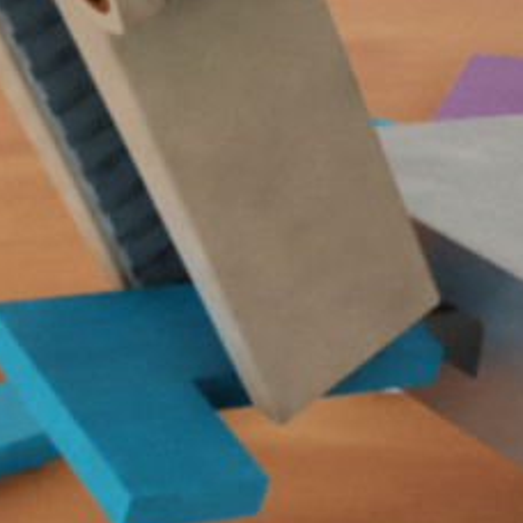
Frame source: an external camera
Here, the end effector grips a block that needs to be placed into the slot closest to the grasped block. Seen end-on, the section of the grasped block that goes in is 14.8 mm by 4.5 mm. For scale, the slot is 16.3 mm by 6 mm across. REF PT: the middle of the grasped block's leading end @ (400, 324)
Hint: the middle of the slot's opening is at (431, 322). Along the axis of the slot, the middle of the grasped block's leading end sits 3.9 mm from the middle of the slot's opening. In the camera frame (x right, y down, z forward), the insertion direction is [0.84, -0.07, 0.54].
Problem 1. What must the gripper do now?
Roll the block 14° counterclockwise, as seen from its back end. Then guide it straight in.
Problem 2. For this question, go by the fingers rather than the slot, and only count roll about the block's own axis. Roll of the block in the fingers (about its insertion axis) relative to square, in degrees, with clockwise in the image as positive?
16°
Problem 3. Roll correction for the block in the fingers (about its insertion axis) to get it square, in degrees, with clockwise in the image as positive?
-16°
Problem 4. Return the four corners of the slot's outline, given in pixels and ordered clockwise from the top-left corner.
(388, 267), (485, 325), (475, 380), (379, 320)
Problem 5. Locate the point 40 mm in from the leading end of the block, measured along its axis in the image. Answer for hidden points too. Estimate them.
(59, 361)
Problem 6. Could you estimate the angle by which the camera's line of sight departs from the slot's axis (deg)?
52°
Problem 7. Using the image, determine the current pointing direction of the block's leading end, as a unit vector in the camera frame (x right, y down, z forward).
[0.85, -0.06, 0.52]
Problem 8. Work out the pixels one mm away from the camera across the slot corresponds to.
6.0
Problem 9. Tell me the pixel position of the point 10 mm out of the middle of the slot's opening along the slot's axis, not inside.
(353, 332)
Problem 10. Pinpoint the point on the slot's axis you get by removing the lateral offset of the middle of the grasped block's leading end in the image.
(401, 326)
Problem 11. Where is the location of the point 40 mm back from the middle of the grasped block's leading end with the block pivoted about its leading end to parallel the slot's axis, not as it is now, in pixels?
(65, 367)
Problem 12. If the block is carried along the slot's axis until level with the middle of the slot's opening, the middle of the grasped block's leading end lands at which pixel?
(430, 320)
